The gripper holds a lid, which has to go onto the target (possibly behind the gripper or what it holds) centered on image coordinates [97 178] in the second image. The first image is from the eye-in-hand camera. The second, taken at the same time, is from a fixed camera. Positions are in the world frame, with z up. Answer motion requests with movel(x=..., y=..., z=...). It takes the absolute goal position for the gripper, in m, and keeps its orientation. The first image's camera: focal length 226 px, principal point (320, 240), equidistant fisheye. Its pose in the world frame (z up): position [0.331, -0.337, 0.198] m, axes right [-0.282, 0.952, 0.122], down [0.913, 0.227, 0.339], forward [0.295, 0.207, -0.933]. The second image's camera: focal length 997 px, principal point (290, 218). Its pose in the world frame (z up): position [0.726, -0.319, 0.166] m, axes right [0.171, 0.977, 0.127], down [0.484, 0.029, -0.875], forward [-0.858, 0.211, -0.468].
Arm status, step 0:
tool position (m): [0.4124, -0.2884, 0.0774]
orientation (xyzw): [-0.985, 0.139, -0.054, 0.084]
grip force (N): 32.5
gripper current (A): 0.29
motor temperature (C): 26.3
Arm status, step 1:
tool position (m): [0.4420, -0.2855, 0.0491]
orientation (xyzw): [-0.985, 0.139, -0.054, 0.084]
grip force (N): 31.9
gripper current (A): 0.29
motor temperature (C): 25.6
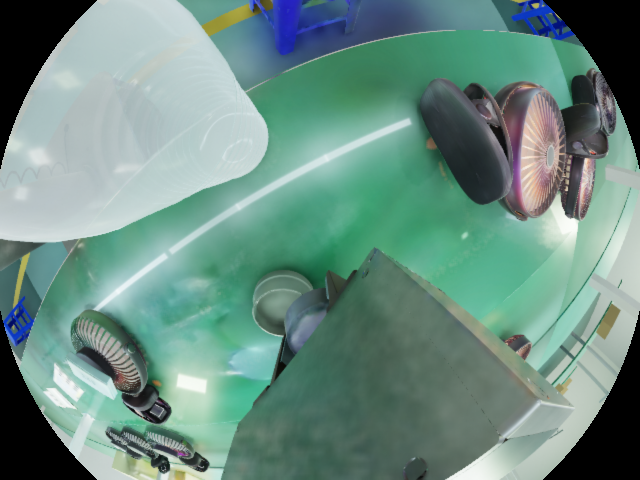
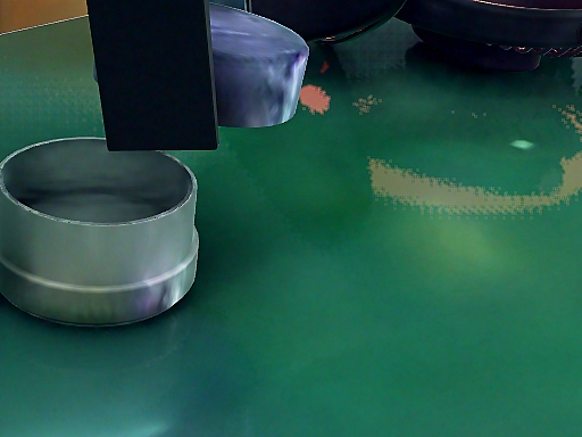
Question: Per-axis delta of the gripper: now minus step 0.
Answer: [0.0296, 0.0029, -0.0283]

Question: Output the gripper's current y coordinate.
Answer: -0.2855 m
